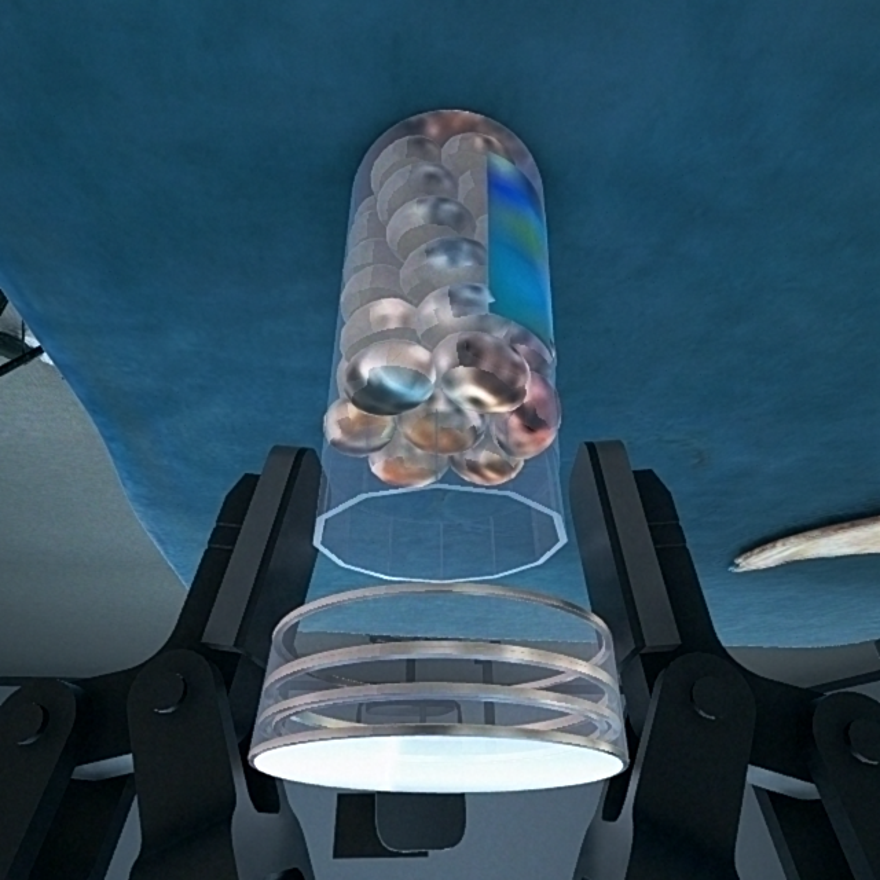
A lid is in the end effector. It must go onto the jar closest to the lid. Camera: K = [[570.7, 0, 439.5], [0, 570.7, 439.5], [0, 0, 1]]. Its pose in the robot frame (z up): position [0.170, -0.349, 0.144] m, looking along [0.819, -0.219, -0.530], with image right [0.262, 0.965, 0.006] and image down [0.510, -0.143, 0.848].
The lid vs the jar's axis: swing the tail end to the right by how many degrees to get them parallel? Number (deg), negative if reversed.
1

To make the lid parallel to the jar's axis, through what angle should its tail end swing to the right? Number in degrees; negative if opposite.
1

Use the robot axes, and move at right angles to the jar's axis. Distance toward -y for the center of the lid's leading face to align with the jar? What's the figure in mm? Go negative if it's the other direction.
1.6
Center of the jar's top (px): (440, 542)

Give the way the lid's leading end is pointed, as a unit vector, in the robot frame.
[0.10, -0.01, -1.00]
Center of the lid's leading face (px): (442, 648)
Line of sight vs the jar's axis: 68°

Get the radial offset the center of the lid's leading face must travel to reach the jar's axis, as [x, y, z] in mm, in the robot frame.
[4.6, -1.6, 0.0]
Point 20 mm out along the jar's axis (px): (440, 650)

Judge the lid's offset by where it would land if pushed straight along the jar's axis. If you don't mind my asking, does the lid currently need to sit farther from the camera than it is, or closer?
farther

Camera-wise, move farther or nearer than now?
Farther
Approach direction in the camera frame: [-0.01, -0.85, 0.53]
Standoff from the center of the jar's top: 20.7 mm

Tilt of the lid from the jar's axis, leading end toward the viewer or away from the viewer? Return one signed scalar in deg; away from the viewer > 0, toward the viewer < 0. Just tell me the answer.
5

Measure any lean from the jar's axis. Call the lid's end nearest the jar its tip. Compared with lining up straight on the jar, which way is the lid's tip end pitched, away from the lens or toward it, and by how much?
Away from the lens, 5°
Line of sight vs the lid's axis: 73°
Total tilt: 5°
